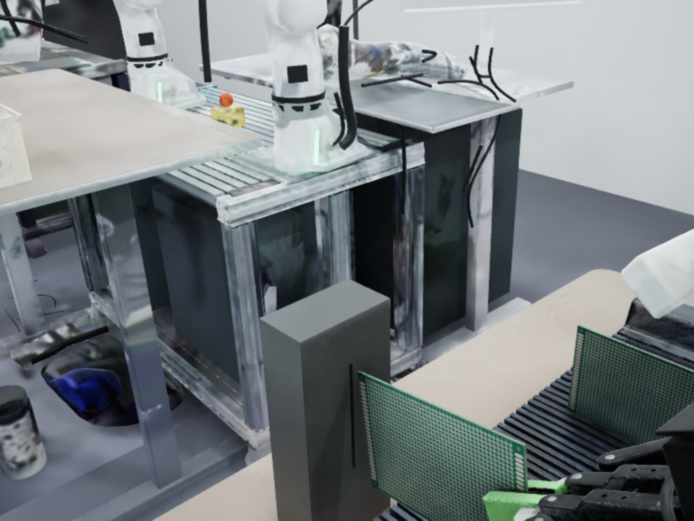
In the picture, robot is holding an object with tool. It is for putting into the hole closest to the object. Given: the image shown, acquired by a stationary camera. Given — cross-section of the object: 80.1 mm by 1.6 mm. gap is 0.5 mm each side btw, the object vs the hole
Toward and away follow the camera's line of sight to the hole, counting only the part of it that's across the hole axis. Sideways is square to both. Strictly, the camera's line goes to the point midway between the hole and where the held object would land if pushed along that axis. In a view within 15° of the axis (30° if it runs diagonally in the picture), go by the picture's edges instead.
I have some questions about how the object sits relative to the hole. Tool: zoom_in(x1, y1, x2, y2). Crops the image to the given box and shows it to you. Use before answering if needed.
zoom_in(310, 241, 590, 521)
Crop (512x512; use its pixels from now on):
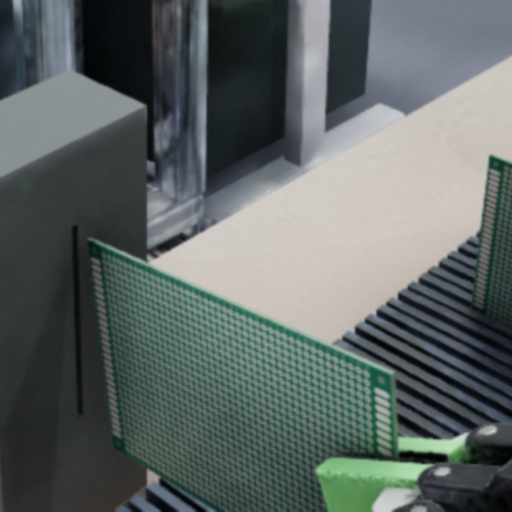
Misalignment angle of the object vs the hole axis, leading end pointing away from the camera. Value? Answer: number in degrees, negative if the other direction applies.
8
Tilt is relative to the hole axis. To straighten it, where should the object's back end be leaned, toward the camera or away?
It should be leaned away from the camera.
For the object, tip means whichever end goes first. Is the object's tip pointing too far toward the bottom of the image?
Yes
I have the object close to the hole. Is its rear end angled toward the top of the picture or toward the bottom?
Top
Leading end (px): (101, 345)
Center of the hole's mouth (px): (77, 325)
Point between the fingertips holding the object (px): (351, 485)
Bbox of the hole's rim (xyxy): [71, 224, 82, 420]
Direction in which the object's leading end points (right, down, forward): [-0.63, -0.17, 0.76]
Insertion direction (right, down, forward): [-0.68, -0.30, 0.67]
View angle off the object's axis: 47°
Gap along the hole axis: 11.4 mm
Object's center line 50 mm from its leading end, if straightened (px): (214, 419)
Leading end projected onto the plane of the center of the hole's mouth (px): (78, 329)
